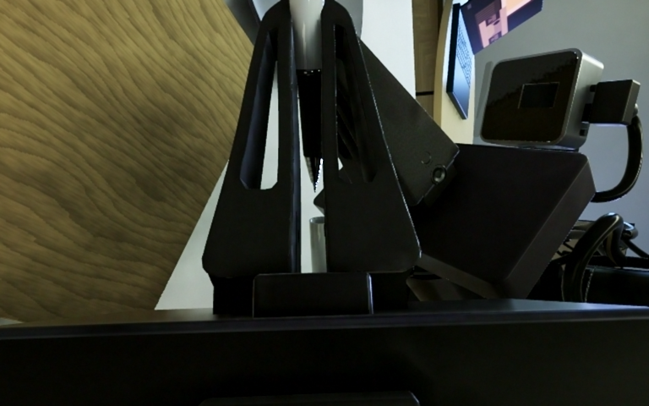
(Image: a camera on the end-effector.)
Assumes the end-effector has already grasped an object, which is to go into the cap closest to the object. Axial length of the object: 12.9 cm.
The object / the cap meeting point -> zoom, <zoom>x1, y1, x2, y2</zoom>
<zoom>210, 60, 400, 250</zoom>
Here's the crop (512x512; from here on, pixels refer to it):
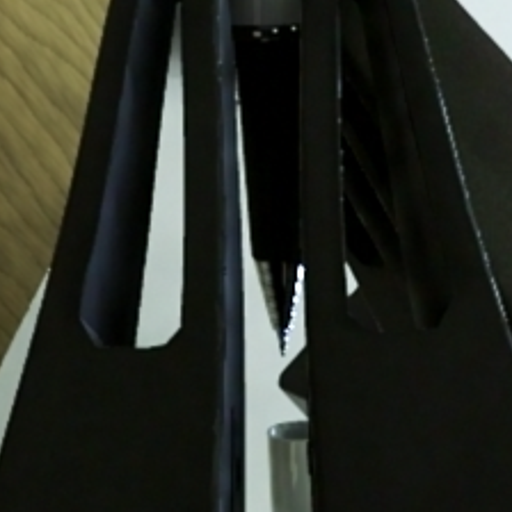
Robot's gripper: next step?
Swing the object's rear end 9.0 deg farther from the camera, pivoting on its leading end. Move the object 1.8 mm right and 8.5 mm farther from the camera. Then guide it straight in.
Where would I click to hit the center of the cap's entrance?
[300, 430]
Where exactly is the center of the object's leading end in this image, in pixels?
[283, 357]
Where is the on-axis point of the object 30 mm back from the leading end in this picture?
[272, 97]
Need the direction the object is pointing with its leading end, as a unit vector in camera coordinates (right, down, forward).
[0.03, 0.91, 0.42]
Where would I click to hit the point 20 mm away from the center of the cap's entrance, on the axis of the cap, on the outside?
[294, 280]
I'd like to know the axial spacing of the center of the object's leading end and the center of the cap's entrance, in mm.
12.2 mm
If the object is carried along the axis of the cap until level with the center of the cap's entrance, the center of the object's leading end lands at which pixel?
[287, 452]
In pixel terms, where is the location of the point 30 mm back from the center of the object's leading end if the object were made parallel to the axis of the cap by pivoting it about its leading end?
[271, 95]
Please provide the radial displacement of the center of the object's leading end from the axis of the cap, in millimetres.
8.7 mm
